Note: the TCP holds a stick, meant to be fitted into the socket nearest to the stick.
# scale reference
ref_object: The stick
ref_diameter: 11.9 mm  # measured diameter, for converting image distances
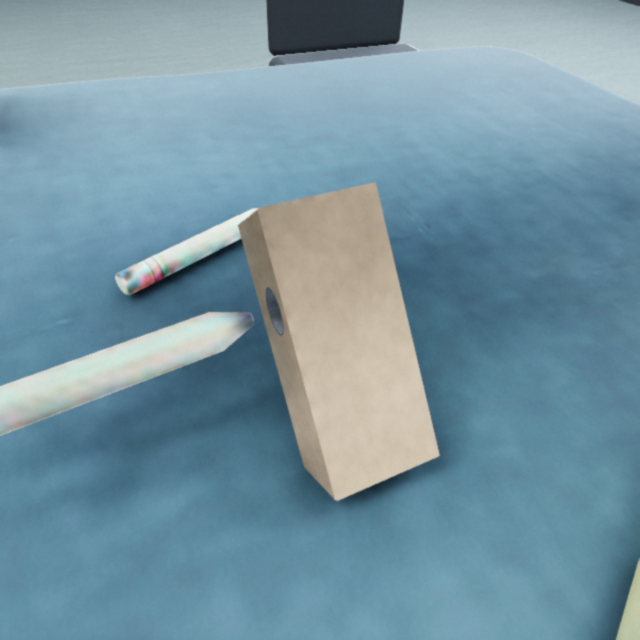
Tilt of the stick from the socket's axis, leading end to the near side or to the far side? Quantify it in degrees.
Near side, 2 degrees
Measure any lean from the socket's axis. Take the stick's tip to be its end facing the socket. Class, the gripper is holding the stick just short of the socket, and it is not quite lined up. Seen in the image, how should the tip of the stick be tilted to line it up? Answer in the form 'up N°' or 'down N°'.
down 4°
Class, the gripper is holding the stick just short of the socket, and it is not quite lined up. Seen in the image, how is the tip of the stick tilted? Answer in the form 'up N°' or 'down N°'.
up 4°
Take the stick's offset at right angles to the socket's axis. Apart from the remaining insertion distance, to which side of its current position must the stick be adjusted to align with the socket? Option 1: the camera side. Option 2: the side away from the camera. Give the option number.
1
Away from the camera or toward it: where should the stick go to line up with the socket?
Toward it
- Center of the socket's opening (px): (274, 311)
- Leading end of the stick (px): (252, 318)
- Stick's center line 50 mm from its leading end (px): (78, 382)
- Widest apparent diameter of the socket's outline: 46 px
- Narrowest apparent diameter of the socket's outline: 11 px
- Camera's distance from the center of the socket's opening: 14.5 cm
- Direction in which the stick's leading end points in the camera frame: [0.90, -0.35, 0.27]
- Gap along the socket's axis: 6.4 mm
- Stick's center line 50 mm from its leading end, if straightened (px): (72, 370)
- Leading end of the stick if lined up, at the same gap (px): (254, 317)
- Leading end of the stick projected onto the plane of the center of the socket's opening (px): (272, 312)
